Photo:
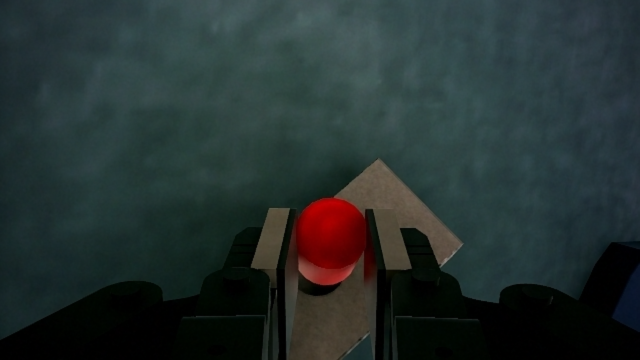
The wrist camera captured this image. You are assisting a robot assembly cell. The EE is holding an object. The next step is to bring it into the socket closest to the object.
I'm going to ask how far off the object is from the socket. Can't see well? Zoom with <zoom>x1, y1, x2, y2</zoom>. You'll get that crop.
<zoom>280, 190, 420, 330</zoom>
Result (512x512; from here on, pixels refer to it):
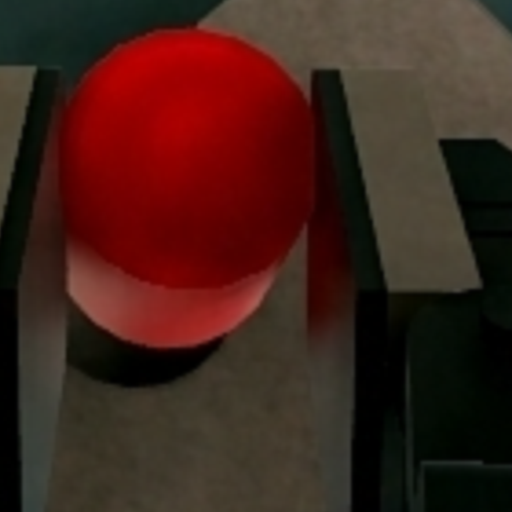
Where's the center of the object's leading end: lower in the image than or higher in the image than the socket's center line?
lower
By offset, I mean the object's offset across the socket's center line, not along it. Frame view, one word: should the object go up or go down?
up
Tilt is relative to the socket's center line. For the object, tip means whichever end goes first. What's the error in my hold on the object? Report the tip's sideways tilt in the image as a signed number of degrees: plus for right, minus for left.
-4°
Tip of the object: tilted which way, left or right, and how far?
4° to the left
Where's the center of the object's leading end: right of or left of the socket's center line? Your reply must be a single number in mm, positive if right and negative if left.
2.8
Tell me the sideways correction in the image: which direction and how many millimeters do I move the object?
Left, 2.8 mm
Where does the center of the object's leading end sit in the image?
[166, 236]
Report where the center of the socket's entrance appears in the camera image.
[136, 281]
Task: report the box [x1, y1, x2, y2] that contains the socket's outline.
[31, 179, 240, 387]
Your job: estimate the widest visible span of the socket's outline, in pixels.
211
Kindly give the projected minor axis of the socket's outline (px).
206
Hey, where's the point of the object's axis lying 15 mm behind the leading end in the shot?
[178, 196]
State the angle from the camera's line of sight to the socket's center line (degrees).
11
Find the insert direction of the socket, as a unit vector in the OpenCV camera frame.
[0.02, 0.31, 0.95]
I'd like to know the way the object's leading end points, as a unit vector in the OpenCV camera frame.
[-0.05, 0.30, 0.95]
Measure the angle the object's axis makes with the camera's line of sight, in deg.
11
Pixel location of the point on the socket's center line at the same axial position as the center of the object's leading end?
[129, 224]
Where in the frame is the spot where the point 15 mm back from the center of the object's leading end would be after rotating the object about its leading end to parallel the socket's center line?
[164, 193]
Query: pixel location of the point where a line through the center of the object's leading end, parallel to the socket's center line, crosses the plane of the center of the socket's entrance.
[168, 292]
